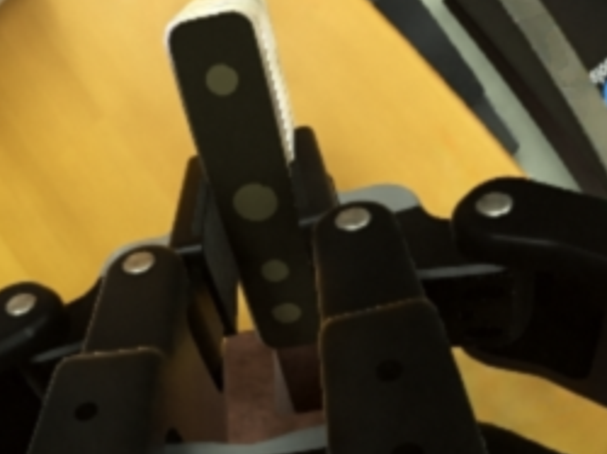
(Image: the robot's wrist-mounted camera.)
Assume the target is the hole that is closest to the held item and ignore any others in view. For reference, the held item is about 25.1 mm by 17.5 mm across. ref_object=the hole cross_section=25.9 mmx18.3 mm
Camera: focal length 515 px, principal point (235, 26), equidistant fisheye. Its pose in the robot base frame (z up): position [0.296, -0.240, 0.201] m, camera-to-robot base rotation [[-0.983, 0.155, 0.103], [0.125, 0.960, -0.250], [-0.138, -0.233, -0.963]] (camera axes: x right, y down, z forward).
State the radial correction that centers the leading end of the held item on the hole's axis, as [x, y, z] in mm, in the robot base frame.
[-0.4, 3.7, 7.6]
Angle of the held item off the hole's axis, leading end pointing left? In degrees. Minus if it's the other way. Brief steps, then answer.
Leading end at (297, 314)
50 mm back along its center line: (251, 142)
If it were straight, that would be at (253, 142)
The difference has a component of 2.1 px left
At about 4.84 px/mm, that's 2.1 / 4.84 = 0.4 mm
Its back end leans asin(0.4 / 50) = 0° that way
Answer: 0
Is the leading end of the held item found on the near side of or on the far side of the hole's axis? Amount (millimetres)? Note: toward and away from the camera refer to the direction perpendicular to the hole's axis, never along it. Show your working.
Leading end at (297, 314), hole at (309, 372)
Gap along the axis ≈ 14.4 mm
Pushed straight in, it lands at (306, 349)
Its miss has a component of 22.9 px to the far side
Scale that way ≈ 2.72 px/mm
Offset = 22.9 / 2.72 = 8.4 mm
Answer: 8.4 mm to the far side
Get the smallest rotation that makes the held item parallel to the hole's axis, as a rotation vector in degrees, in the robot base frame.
[0, 0, 0]
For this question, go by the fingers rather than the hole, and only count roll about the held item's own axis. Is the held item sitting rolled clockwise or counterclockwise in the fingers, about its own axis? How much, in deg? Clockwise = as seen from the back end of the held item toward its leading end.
5° clockwise
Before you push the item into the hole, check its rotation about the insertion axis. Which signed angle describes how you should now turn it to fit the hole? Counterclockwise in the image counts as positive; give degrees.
+4°
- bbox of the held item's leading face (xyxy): [266, 278, 329, 353]
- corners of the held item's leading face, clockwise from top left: (271, 287), (324, 278), (329, 344), (266, 353)
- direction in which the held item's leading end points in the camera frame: [0.24, 0.95, 0.19]
